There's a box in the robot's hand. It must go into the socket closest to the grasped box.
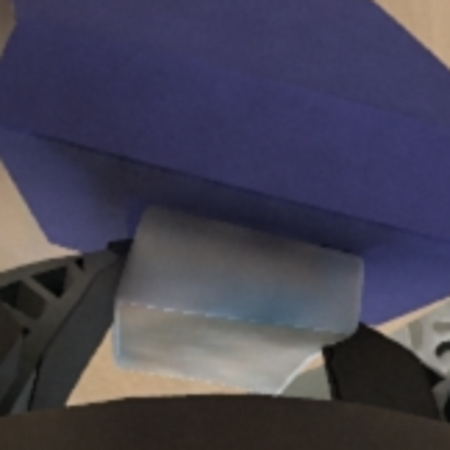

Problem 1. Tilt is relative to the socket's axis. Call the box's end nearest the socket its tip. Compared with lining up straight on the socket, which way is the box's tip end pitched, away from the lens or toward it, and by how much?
Away from the lens, 13°
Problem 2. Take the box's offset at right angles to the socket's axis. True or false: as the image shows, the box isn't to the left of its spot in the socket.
True
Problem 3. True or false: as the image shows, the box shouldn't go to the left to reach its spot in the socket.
False
